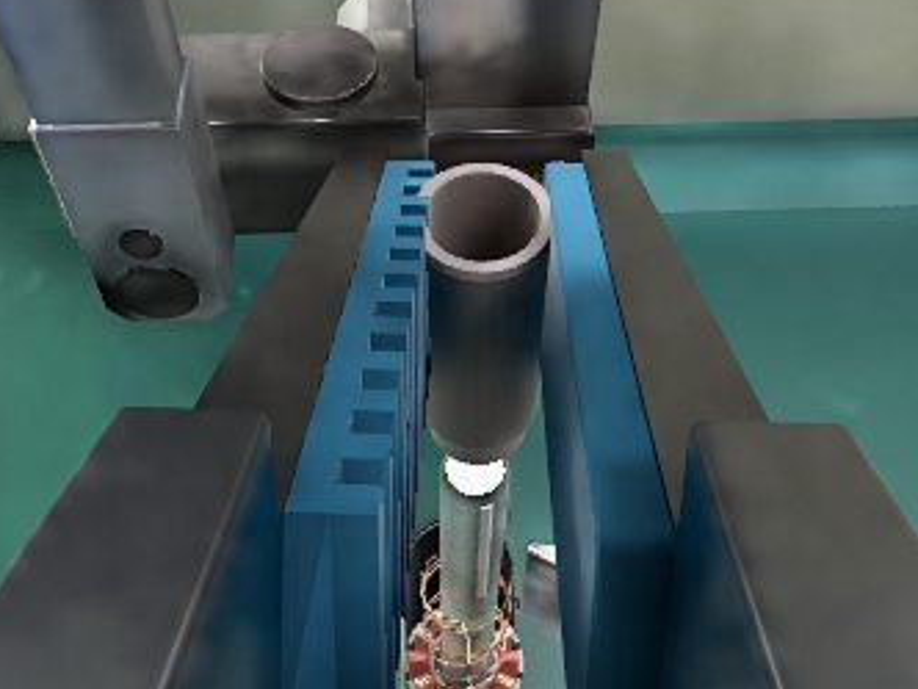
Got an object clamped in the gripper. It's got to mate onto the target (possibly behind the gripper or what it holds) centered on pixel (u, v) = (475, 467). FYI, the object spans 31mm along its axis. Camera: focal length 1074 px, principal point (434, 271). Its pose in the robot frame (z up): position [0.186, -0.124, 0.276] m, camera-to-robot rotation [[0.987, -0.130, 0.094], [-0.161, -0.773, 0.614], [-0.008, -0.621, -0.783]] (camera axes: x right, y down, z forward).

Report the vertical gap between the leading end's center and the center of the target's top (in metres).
0.0125 m
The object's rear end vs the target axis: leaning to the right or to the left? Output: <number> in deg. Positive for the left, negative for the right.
1
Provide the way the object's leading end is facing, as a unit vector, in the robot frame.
[0.02, 0.03, -1.00]
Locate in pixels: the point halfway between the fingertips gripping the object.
(482, 248)
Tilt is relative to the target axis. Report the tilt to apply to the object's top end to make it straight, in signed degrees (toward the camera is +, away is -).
-2°
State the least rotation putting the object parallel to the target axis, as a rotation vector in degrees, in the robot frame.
[-2, 1, 0]
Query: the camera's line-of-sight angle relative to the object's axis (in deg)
29°
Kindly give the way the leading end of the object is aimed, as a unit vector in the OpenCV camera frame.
[0.02, 0.60, 0.80]
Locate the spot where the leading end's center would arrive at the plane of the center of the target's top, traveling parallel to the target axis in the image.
(475, 483)
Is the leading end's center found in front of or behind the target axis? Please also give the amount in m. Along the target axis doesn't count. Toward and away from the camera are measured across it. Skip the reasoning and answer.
in front, 0.0018 m
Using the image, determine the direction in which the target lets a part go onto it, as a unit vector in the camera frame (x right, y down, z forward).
[0.01, 0.62, 0.78]
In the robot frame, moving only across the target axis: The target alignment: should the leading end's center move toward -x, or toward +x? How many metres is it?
+x, 0.0004 m
